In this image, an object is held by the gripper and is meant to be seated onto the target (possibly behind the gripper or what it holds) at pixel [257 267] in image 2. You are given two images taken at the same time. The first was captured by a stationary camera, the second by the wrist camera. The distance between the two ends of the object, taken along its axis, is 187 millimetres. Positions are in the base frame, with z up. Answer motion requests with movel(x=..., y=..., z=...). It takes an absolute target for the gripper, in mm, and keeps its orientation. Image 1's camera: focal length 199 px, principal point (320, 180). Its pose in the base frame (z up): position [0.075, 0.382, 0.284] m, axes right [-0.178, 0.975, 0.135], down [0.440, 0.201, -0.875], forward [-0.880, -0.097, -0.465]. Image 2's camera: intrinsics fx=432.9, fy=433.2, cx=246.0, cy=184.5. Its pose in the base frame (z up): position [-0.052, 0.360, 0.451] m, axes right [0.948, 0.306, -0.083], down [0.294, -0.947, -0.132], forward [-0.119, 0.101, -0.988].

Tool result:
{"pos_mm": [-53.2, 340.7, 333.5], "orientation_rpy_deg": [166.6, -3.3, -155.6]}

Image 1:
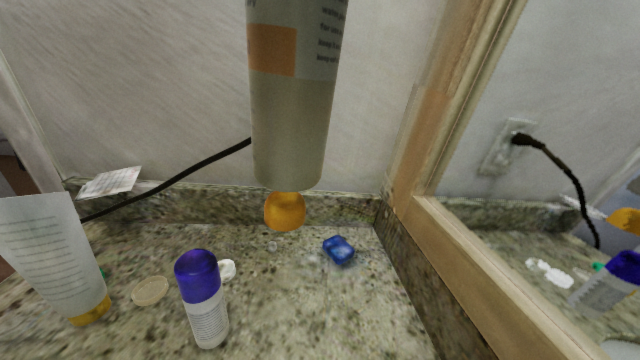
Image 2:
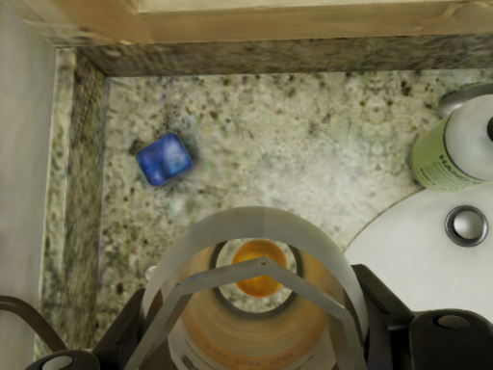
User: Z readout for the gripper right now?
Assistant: 333.5

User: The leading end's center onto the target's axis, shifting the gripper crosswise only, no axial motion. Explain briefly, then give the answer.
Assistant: Now at [-53.2, 340.7, 333.5]
Move by [-0.2, 0.6, 0.0]
x: -53.2 - 0.2 = -53.4
y: 340.7 + 0.6 = 341.3
z: 333.5 + 0.0 = 333.5
Answer: movel(x=-53.4, y=341.3, z=333.5)

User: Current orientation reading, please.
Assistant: [166.6, -3.3, -155.6]
